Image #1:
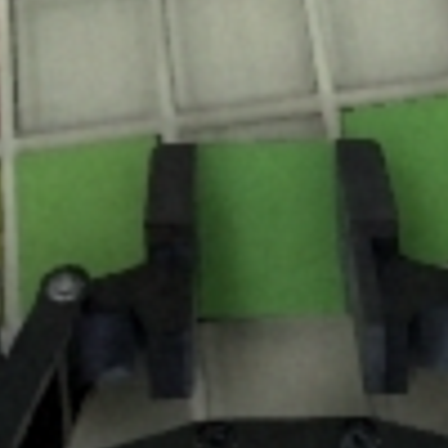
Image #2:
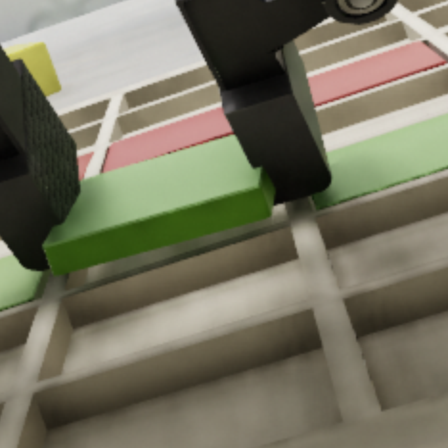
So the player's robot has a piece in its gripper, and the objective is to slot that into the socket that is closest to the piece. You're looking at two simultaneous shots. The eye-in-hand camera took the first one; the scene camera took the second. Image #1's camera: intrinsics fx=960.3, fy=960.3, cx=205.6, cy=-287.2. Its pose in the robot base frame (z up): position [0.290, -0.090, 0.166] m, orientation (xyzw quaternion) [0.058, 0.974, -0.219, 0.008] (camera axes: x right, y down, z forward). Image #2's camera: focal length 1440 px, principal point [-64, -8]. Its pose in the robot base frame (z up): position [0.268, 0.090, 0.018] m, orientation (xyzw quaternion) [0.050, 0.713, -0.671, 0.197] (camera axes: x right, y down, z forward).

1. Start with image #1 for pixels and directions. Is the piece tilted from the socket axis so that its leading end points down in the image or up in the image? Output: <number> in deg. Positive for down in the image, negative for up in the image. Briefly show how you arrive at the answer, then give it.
Leading end at [267, 223]
10 mm back along its center line: [269, 230]
If it were straight, that would be at [268, 227]
The difference has a component of 3.3 px down in the image
At about 7.03 px/mm, that's 3.3 / 7.03 = 0.5 mm
Its rear end leans asin(0.5 / 10) = 3° that way, so its leading end points up in the image
Final answer: -3
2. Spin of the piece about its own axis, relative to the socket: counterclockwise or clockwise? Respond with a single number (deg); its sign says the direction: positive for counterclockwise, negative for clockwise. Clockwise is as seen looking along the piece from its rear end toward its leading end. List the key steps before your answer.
Across its leading end, its midline runs from [191, 225] to [342, 222]
Matched to the socket, that would run from [192, 234] to [341, 213]
So it's rolled about 7° clockwise
Final answer: -7
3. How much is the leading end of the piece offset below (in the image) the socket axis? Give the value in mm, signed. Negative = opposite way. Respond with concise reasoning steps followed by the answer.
Leading end at [267, 223], socket at [261, 203]
Gap along the axis ≈ 2.6 mm
Pushed straight in, it lands at [266, 223]
Its miss has a component of 19.4 px down in the image
Scale that way ≈ 6.48 px/mm
Offset = 19.4 / 6.48 = 3.0 mm
Final answer: 3.0
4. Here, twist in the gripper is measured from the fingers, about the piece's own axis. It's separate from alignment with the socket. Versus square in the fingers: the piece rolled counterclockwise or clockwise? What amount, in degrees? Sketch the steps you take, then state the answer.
Across its leading end, its midline runs from [191, 225] to [342, 222]
Square in the fingers, that would run from [191, 225] to [342, 222]
So it's rolled about 0°
Final answer: 0°
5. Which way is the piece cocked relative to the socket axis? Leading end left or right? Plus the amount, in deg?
1° left
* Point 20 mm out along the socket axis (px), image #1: [262, 208]
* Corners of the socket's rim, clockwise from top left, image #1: [176, 131], [323, 110], [351, 280], [195, 303]
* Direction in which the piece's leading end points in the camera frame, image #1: [0.03, 0.38, 0.92]
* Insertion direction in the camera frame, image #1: [0.04, 0.43, 0.90]
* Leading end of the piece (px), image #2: [171, 211]
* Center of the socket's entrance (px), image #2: [175, 226]
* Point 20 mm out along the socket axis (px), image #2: [118, 72]
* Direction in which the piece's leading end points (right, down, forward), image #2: [0.35, 0.93, 0.07]
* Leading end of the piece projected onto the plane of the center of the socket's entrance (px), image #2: [179, 232]
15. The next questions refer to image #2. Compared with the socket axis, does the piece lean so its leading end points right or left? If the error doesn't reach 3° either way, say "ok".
ok
